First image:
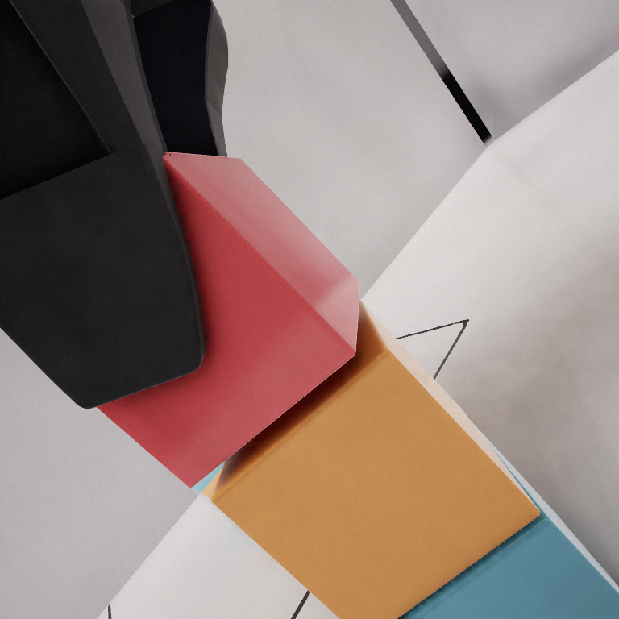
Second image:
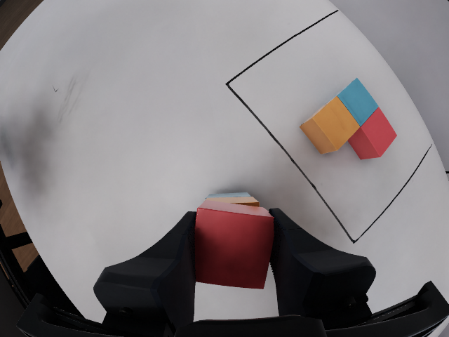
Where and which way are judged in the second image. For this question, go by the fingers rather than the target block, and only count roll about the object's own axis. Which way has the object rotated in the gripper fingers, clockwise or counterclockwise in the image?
Clockwise
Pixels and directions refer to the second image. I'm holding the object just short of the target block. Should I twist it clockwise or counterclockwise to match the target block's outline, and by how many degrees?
Counterclockwise, 10 degrees.
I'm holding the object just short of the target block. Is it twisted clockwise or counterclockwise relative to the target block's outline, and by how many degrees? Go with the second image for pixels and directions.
Clockwise, 10 degrees.
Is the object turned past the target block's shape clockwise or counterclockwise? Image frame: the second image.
clockwise
